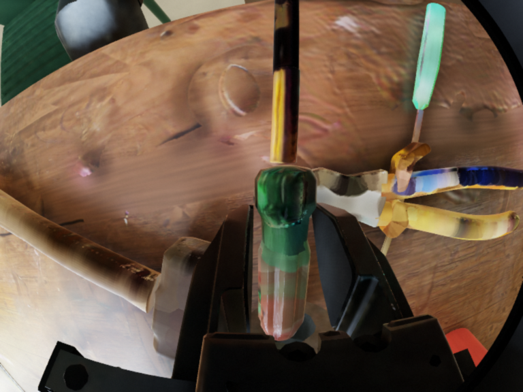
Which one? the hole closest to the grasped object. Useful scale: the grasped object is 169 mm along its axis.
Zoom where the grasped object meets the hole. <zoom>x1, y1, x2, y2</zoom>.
<zoom>160, 172, 380, 392</zoom>
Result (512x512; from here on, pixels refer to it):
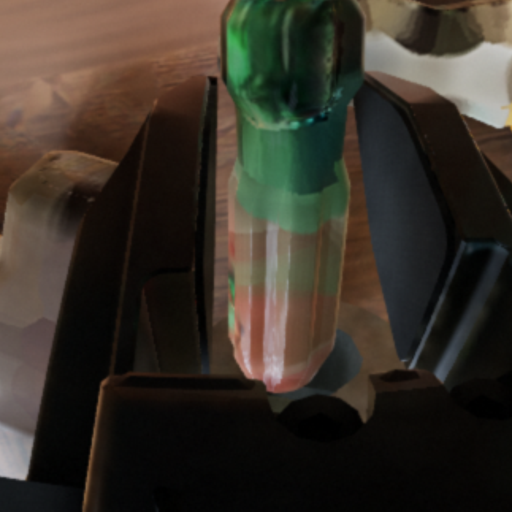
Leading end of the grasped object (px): [279, 371]
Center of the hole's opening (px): [301, 359]
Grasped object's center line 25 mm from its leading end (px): [285, 281]
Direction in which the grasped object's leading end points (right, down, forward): [-0.01, 0.97, 0.23]
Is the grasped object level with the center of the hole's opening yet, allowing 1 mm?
Yes
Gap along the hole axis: 0.6 mm
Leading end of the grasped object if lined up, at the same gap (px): [302, 357]
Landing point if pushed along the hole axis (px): [279, 373]
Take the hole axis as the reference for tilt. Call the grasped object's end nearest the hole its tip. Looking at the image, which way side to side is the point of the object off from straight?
Left
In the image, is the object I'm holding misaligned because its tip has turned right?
No
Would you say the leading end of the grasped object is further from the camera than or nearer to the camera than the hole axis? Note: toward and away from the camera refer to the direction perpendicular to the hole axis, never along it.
Nearer
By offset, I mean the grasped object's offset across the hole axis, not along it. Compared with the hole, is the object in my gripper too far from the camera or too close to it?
It's too close to the camera.
